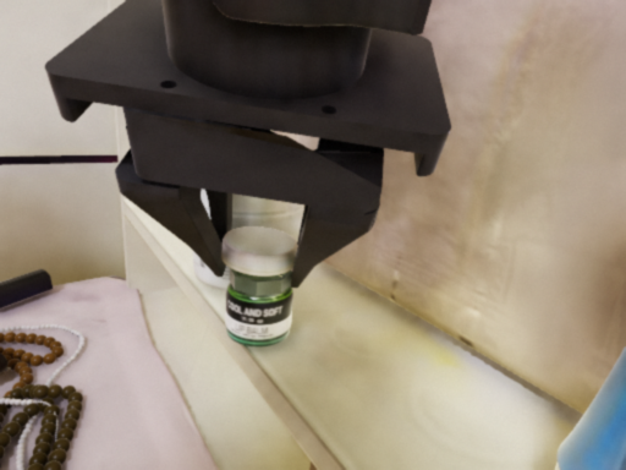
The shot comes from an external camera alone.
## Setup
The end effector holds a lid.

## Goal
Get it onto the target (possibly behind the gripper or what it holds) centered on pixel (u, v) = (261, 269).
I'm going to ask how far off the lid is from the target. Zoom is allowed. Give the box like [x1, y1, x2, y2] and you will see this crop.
[190, 200, 320, 330]
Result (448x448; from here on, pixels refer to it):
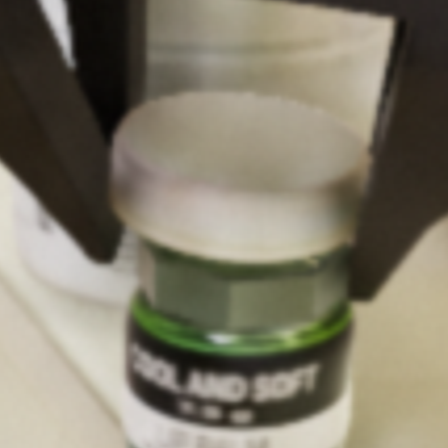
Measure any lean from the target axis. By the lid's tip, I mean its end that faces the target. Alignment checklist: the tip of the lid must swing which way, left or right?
right
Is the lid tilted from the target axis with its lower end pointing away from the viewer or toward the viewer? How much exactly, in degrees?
4.6° away
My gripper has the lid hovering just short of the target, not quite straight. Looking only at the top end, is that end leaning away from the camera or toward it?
Toward the camera.
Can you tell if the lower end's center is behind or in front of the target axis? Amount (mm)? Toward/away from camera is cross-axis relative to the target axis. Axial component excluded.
1.4 mm behind
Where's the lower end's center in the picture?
[238, 203]
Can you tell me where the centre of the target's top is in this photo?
[245, 238]
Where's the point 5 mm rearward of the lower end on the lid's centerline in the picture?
[242, 167]
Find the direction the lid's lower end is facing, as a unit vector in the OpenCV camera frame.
[-0.14, 0.92, 0.37]
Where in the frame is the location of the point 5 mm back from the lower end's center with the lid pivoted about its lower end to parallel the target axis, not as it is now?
[240, 166]
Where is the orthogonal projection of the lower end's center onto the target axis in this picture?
[247, 207]
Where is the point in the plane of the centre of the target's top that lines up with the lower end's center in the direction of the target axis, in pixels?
[237, 234]
